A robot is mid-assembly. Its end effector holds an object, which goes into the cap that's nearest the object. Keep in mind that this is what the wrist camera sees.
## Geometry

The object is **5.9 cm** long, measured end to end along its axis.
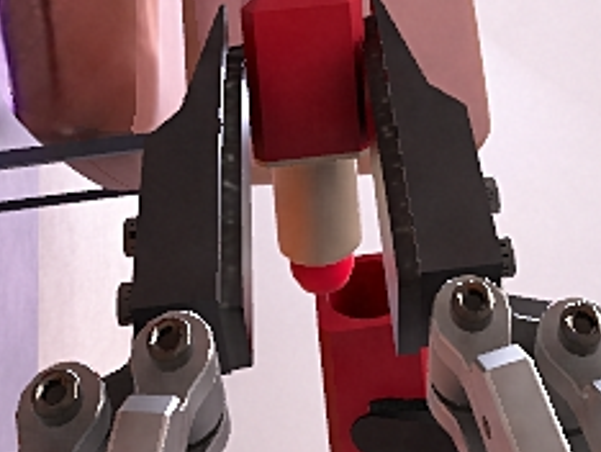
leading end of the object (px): x=324, y=287
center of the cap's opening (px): x=369, y=288
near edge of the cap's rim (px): x=372, y=318
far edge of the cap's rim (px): x=365, y=260
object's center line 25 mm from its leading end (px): x=314, y=160
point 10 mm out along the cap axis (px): x=365, y=242
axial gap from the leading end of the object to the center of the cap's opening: 3.8 mm
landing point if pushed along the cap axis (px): x=325, y=305
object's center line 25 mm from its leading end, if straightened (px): x=312, y=166
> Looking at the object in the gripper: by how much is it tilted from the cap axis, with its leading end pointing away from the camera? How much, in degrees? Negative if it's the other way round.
-5
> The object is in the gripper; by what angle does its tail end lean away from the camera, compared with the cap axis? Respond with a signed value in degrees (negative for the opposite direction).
5
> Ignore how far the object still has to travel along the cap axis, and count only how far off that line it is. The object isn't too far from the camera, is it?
No, it isn't.
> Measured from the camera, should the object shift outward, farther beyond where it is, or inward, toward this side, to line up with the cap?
Outward
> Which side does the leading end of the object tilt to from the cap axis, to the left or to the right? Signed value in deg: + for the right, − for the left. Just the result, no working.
-1
